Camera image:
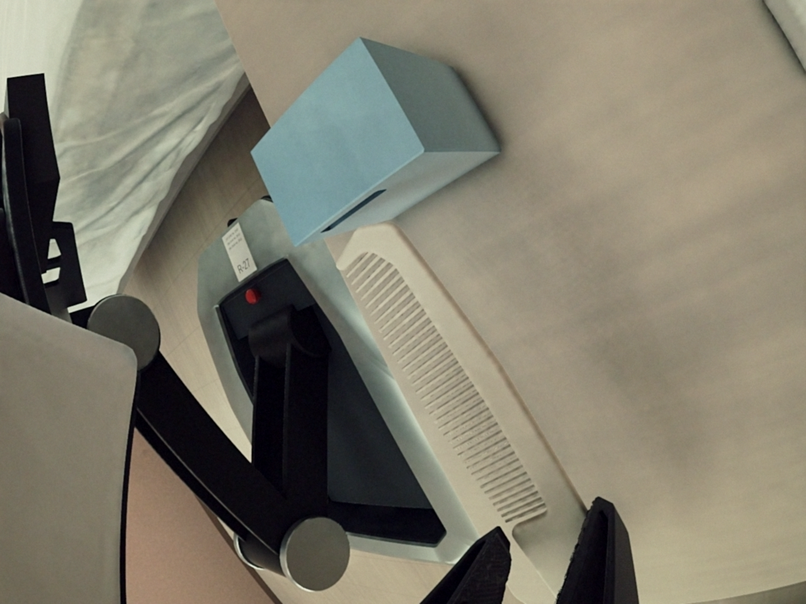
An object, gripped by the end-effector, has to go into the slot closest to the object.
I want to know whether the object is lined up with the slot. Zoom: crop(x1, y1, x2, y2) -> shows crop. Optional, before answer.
crop(180, 110, 550, 480)
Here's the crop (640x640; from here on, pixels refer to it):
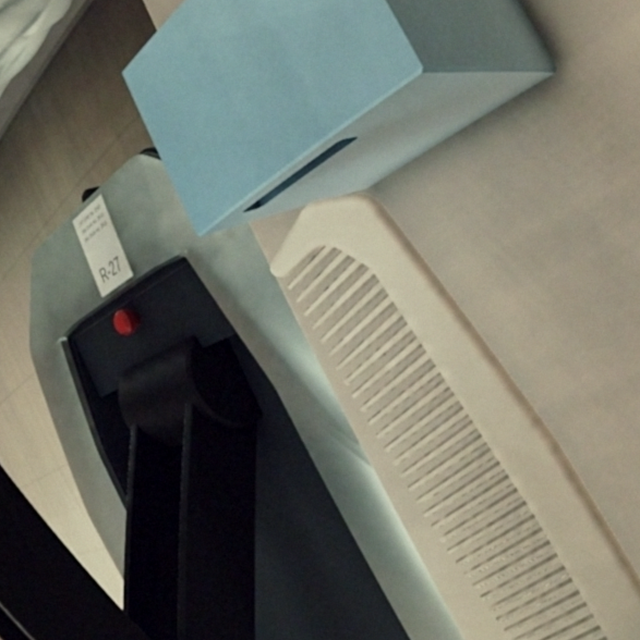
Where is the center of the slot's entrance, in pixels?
(297, 176)
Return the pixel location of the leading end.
(308, 205)
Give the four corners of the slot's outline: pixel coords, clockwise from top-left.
(240, 213), (340, 139), (360, 135), (260, 207)
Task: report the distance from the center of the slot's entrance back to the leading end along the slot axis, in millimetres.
5.8
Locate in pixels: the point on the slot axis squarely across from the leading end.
(312, 207)
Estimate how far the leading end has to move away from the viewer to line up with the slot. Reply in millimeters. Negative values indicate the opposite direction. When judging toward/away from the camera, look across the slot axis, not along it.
3.7
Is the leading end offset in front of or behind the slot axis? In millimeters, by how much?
3.7 mm in front
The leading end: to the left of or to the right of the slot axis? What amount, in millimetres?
0.4 mm left
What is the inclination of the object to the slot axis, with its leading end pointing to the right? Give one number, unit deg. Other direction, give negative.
-4.9
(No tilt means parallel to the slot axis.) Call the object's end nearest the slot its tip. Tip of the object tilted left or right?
Left
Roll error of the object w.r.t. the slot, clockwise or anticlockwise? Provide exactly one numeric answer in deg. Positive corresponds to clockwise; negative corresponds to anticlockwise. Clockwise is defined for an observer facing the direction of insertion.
8.9
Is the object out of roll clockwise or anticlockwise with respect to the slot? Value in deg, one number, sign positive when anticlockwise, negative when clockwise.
-8.9
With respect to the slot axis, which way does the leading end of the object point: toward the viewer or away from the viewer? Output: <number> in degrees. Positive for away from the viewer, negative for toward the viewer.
3.3
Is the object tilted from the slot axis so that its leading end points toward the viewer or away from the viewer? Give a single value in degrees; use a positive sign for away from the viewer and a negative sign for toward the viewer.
3.3
